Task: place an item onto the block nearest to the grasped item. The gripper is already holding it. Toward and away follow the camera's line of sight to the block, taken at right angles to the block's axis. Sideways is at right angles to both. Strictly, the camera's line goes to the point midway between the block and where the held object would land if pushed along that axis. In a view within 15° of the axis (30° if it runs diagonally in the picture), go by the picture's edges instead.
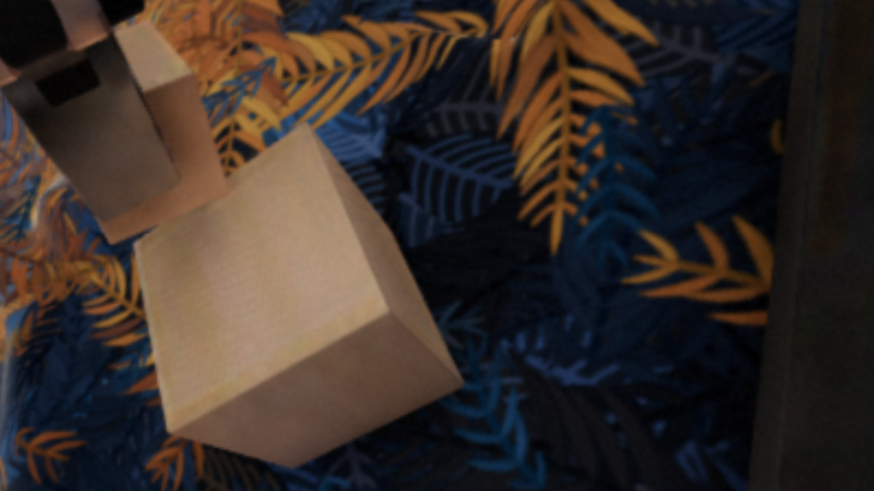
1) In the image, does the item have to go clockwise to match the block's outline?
Yes.

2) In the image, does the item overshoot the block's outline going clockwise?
No.

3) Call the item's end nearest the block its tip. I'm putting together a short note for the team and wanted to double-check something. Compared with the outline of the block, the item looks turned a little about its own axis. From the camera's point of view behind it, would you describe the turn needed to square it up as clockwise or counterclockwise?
Clockwise

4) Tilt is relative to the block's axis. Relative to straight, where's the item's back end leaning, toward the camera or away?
It's leaning toward the camera.

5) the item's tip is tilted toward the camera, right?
no

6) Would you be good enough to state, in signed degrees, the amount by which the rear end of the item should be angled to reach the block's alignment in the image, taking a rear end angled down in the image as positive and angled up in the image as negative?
+25.4°

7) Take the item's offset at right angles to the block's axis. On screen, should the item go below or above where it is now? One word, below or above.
below

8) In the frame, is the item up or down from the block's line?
It's up from the line in the frame.

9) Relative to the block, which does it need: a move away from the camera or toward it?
toward

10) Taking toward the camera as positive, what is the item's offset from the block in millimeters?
-25.1 mm

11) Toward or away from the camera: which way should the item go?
Toward the camera
